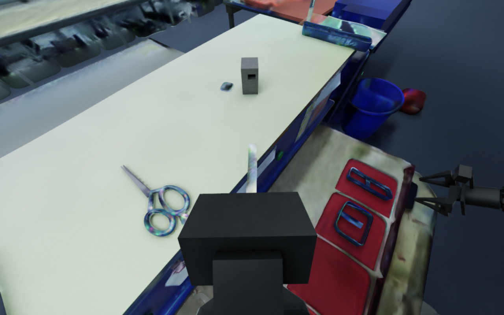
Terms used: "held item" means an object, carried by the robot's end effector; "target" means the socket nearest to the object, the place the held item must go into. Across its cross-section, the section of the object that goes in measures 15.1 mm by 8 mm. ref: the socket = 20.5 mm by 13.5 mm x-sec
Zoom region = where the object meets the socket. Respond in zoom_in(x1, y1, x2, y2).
zoom_in(180, 40, 340, 200)
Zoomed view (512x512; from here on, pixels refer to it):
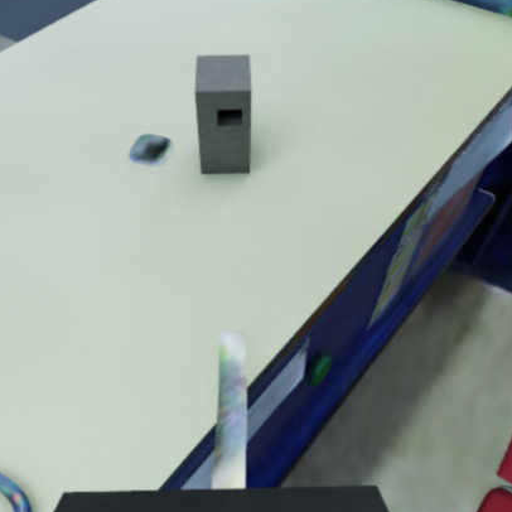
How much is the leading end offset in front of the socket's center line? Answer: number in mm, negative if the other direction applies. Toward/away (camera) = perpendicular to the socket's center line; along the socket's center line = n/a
-5.4
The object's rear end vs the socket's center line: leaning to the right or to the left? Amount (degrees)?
right, 0.5 degrees
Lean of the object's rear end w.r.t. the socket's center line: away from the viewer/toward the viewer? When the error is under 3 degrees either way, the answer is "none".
toward
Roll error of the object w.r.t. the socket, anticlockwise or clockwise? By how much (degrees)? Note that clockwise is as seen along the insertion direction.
clockwise, 6.1 degrees
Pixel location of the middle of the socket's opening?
[229, 117]
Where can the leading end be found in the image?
[231, 335]
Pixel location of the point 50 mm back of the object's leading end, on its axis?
[232, 395]
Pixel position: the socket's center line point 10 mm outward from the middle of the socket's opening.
[229, 124]
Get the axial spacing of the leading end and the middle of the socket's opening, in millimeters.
216.2 mm
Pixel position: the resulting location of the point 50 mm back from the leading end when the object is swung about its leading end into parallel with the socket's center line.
[232, 408]
